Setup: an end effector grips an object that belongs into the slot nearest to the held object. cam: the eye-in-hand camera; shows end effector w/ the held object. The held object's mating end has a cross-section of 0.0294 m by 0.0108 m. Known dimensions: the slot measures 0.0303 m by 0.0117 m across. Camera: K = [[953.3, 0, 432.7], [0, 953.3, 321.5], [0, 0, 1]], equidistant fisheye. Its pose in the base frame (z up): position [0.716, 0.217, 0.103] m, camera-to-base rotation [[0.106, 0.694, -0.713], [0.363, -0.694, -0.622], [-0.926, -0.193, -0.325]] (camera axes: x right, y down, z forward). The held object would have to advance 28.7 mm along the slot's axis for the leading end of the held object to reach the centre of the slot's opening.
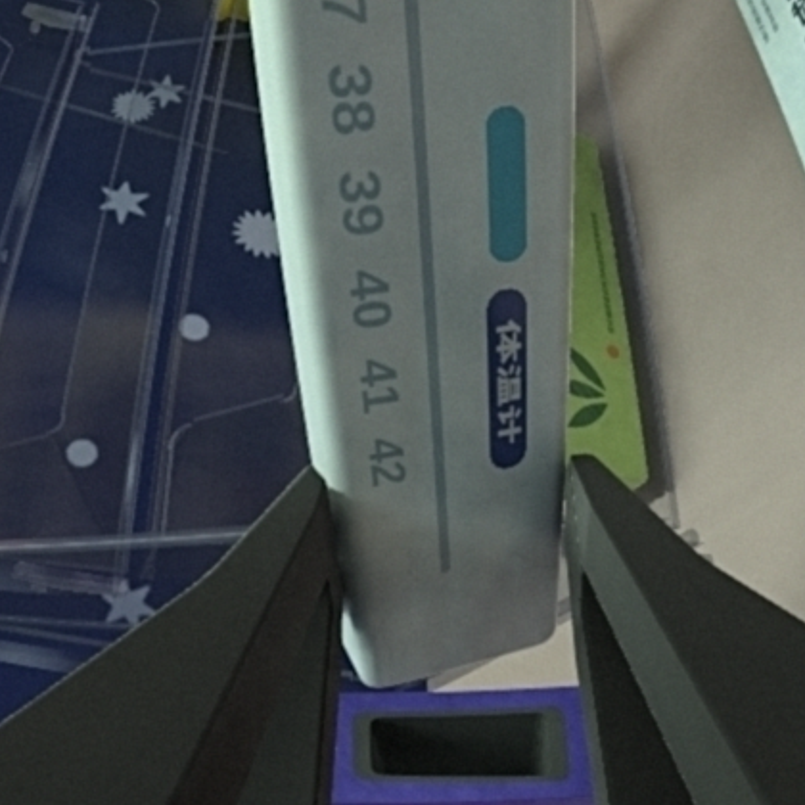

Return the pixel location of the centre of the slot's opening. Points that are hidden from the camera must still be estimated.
(459, 747)
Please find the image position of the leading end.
(453, 649)
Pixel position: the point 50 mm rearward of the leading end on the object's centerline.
(437, 354)
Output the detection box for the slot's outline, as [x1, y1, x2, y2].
[369, 713, 551, 776]
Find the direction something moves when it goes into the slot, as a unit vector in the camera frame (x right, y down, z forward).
[0.05, 0.71, 0.70]
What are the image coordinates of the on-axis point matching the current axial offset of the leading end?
(453, 679)
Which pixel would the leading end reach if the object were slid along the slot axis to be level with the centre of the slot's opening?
(459, 721)
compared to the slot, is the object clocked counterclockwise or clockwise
counterclockwise
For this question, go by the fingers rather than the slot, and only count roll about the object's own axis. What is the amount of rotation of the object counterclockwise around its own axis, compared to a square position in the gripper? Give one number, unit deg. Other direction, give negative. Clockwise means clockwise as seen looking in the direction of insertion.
20
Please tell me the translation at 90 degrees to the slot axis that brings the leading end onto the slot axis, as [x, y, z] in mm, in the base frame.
[4.7, -0.3, 0.6]
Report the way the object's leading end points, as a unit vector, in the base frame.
[0.25, -0.89, -0.37]
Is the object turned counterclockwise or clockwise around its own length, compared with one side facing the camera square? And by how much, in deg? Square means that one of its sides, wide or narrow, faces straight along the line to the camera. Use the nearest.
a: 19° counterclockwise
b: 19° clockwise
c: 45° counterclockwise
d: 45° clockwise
a
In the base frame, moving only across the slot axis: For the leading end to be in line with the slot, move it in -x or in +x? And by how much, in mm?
+x, 5 mm
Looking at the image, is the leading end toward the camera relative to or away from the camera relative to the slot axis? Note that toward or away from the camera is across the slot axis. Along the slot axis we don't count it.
Away
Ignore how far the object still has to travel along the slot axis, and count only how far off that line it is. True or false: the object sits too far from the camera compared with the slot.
True
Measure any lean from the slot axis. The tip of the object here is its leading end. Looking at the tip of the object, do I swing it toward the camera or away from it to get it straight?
Away
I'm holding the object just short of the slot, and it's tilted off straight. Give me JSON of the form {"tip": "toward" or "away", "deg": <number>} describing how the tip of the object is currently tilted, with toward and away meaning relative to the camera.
{"tip": "toward", "deg": 15}
